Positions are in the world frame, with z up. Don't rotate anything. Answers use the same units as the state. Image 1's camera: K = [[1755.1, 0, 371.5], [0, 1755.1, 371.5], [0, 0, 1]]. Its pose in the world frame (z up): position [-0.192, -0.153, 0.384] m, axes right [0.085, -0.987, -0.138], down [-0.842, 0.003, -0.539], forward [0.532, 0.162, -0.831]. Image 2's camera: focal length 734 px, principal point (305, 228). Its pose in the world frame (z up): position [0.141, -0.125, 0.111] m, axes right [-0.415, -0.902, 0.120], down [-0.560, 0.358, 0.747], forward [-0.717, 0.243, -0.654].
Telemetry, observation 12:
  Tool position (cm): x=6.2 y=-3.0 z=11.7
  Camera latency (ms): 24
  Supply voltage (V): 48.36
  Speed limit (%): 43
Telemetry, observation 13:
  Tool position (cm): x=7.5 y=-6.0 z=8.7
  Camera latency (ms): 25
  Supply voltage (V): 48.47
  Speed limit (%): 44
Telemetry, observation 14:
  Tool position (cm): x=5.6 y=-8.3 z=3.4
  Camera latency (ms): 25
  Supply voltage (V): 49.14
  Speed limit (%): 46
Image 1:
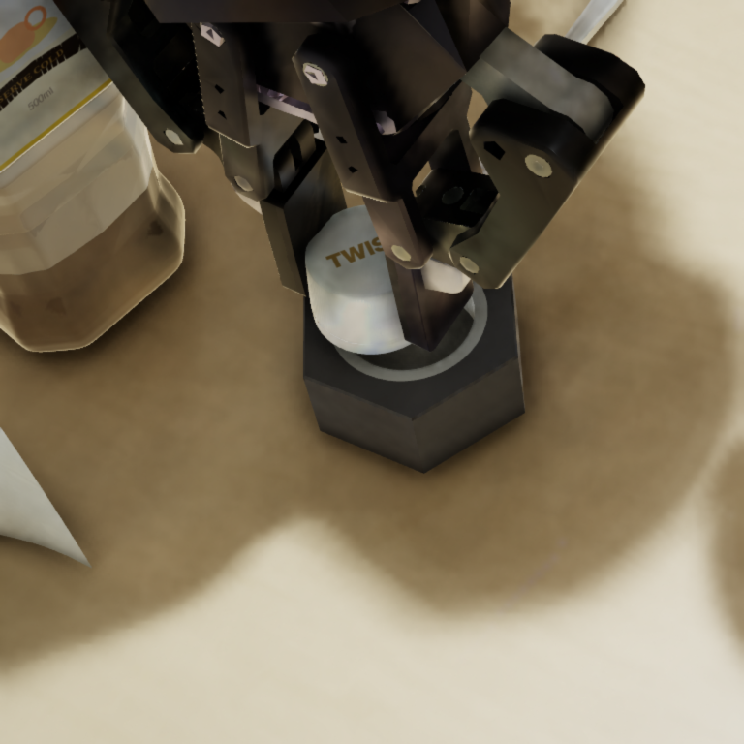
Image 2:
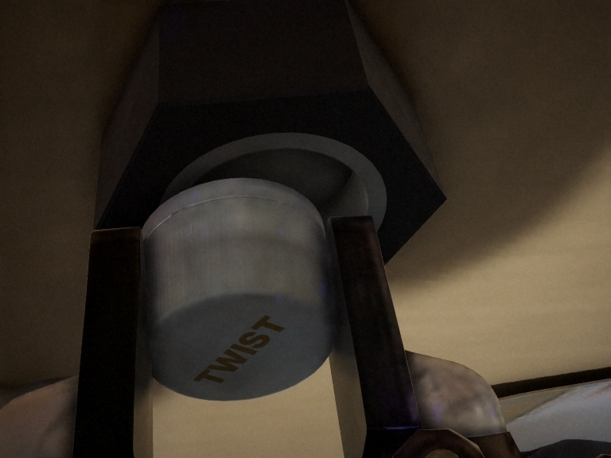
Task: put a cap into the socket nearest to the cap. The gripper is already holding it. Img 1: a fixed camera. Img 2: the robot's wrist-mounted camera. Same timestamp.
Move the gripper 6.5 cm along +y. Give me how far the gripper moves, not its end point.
x=0.0 y=6.5 z=0.0

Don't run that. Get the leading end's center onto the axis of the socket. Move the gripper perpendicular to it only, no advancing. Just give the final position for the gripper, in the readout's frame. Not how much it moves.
x=5.5 y=-9.1 z=3.4
